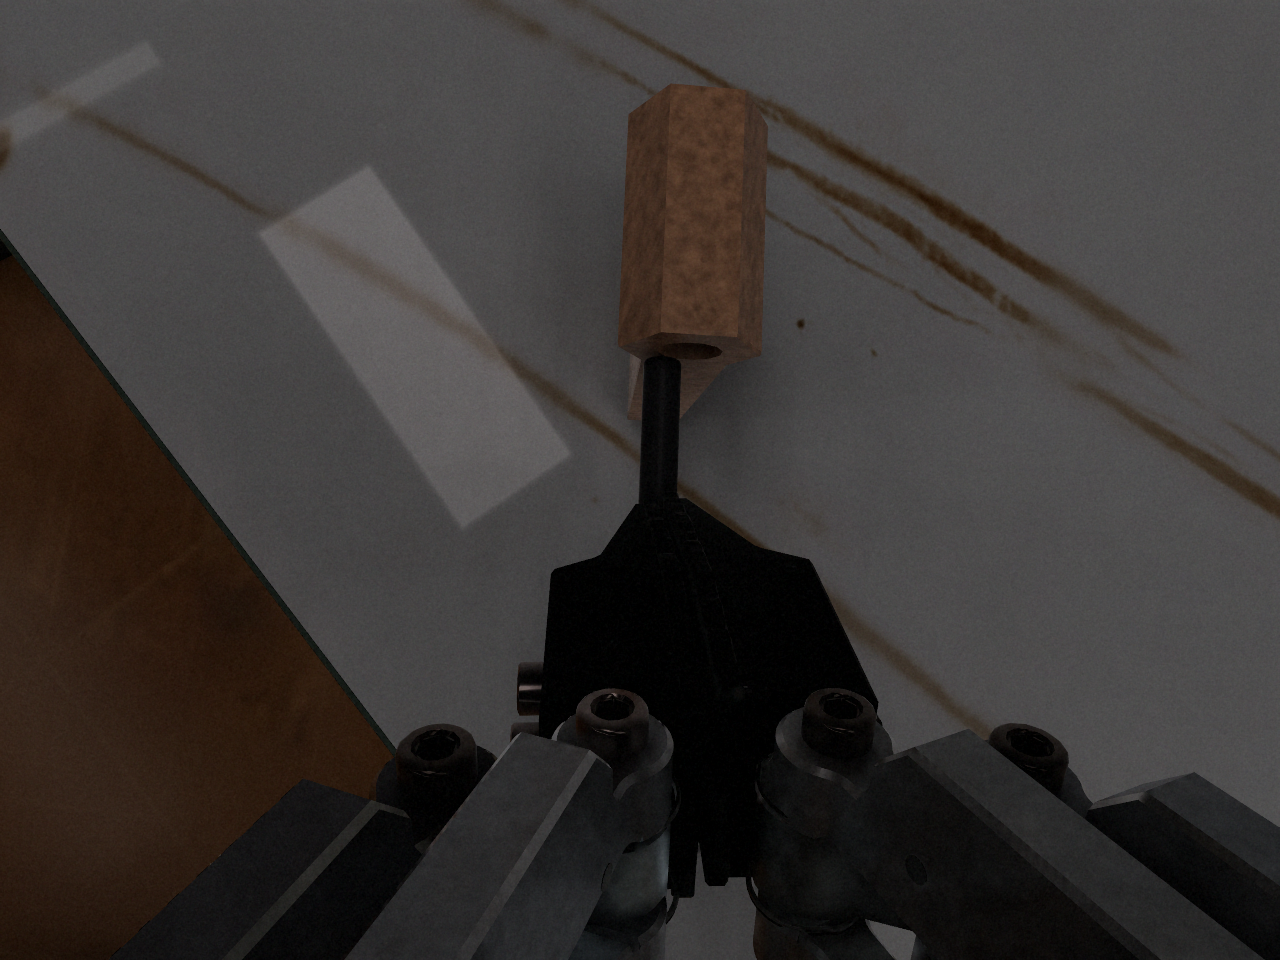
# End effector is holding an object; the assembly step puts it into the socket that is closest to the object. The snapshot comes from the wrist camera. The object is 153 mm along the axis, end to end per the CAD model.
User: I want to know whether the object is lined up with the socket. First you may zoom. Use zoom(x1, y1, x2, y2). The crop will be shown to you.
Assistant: zoom(530, 320, 780, 570)
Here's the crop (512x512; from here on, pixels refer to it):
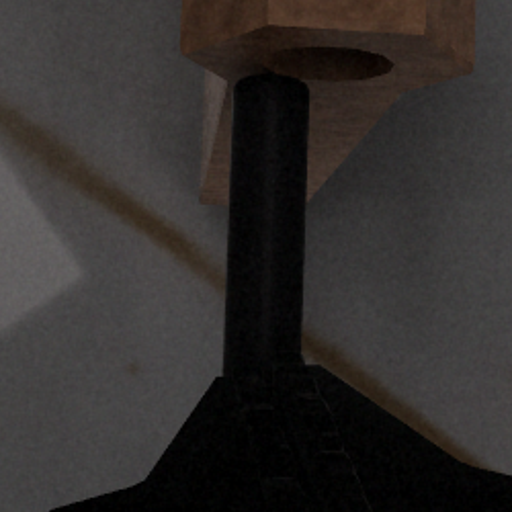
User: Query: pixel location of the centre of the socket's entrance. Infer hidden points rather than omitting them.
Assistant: [327, 64]
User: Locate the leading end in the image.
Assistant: [271, 80]
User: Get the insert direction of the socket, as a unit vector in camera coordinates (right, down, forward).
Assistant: [0.04, -0.99, 0.11]
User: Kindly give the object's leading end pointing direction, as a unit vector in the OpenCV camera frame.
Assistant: [0.04, -0.99, 0.10]
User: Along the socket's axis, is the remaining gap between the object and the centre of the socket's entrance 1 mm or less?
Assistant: Yes
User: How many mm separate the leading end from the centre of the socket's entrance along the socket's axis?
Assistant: 0.6 mm
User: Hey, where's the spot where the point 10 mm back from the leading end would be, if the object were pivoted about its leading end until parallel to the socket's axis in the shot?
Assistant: [265, 213]
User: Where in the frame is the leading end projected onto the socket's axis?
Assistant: [327, 72]
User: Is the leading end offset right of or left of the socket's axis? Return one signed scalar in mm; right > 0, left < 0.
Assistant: -4.1
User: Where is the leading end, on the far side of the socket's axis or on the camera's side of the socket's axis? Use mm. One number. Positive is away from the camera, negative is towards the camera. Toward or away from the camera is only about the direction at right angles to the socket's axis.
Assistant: 3.0
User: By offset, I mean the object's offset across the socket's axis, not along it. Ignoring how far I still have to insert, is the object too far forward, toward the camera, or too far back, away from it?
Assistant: It's too far back.
